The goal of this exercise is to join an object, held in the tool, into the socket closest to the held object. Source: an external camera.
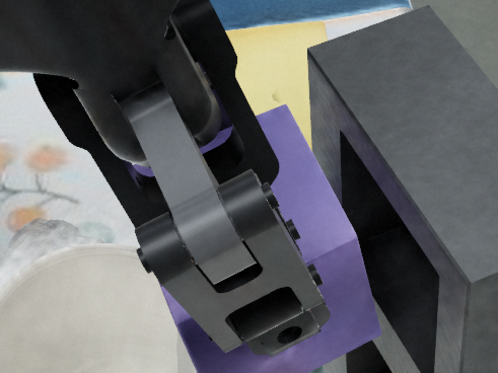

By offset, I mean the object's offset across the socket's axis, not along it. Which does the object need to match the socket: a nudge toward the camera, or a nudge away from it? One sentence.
It needs a nudge toward the camera.

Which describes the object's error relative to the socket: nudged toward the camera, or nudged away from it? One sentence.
It's nudged away from the camera.

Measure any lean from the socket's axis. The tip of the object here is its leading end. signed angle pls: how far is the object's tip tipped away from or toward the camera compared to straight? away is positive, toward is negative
-9°

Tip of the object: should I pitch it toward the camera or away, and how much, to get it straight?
Away, 9°

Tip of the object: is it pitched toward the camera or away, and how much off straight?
Toward, 9°

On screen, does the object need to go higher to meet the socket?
No

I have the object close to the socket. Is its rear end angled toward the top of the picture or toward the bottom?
Bottom

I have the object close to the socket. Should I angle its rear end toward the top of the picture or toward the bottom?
Top
